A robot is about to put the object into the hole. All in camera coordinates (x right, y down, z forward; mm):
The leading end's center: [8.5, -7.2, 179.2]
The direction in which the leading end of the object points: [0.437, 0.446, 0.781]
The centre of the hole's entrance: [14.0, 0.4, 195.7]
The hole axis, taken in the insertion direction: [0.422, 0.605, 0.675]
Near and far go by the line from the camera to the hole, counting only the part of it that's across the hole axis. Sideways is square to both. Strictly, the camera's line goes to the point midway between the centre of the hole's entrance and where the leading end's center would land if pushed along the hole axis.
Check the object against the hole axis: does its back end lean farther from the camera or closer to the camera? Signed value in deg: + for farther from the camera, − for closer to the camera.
-10
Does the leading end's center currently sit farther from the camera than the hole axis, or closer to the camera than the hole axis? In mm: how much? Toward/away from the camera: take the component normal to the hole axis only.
closer, 5.9 mm
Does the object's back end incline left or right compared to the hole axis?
left
